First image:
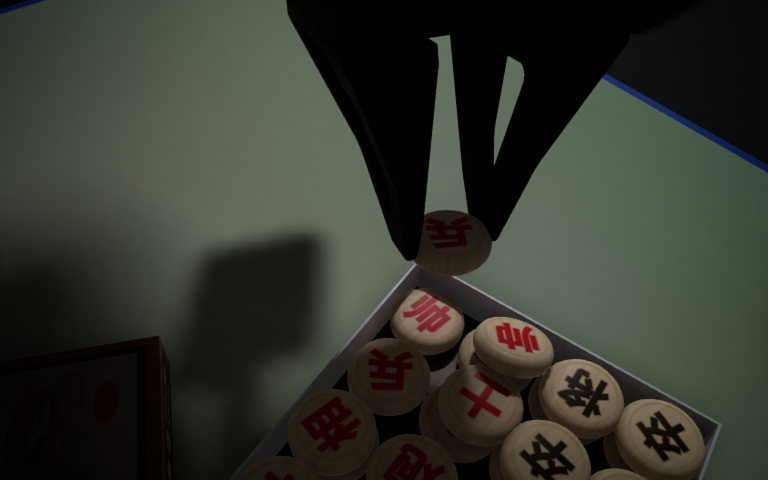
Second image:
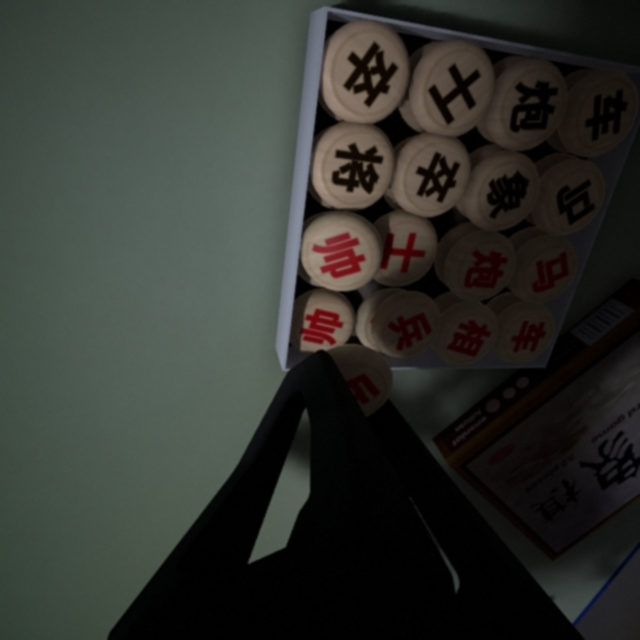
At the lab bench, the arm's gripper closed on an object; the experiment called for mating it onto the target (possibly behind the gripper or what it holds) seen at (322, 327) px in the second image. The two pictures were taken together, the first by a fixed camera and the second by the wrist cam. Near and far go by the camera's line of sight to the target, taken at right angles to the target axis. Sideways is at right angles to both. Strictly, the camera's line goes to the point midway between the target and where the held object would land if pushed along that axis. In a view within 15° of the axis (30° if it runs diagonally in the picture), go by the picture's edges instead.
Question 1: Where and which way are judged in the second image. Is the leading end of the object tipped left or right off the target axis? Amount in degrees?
9° right
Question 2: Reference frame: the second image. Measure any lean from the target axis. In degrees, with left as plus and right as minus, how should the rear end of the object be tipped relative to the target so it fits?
-9°
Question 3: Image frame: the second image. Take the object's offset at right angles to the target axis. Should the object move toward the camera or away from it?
away
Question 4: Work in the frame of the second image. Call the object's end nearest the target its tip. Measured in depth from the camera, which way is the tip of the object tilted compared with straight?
Toward the camera
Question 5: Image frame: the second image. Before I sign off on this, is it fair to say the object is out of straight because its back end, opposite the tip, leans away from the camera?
Yes
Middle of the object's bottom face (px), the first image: [447, 251]
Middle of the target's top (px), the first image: [428, 314]
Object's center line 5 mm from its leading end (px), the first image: [448, 239]
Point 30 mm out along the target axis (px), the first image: [438, 261]
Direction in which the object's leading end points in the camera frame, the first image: [0.00, 0.76, 0.65]
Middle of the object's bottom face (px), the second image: [345, 374]
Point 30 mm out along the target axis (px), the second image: [344, 371]
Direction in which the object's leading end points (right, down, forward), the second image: [-0.11, -0.56, 0.82]
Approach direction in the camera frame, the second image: [-0.23, -0.45, 0.86]
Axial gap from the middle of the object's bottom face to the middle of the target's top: 35.1 mm
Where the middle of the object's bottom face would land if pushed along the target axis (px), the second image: [319, 322]
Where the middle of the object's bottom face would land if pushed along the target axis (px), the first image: [435, 314]
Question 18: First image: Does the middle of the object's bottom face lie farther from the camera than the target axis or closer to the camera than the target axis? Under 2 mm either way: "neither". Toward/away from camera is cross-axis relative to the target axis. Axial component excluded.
neither
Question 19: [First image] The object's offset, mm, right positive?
2.4 mm
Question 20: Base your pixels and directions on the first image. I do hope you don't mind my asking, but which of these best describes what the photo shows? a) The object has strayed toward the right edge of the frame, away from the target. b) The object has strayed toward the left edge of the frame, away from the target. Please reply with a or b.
a
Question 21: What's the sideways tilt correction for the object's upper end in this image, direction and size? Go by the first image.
Right, 5°
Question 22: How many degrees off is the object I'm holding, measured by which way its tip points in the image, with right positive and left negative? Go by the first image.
5°
